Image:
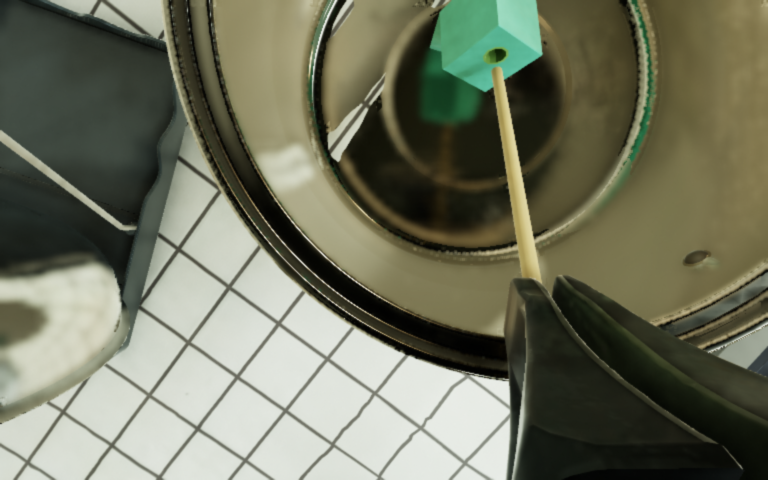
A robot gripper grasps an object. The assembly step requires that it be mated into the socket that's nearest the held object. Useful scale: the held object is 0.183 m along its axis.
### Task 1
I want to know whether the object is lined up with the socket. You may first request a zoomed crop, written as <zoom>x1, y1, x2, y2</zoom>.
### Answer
<zoom>450, 20, 590, 160</zoom>
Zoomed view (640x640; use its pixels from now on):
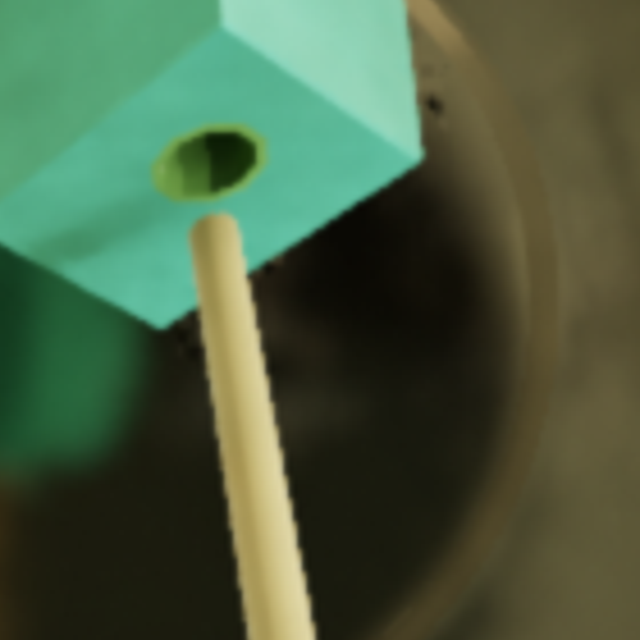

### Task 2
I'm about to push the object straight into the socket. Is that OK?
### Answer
No. Tilt the object's back end 3.4° to the left and 9.8° further from the camera, pivoting on its leading end. Then slide it straight in.
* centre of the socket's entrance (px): (209, 164)
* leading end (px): (212, 232)
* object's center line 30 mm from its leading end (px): (257, 496)

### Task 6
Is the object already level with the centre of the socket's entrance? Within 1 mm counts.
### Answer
no
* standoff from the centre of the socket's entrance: 7 mm
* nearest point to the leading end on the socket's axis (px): (215, 233)
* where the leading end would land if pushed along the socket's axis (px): (207, 163)
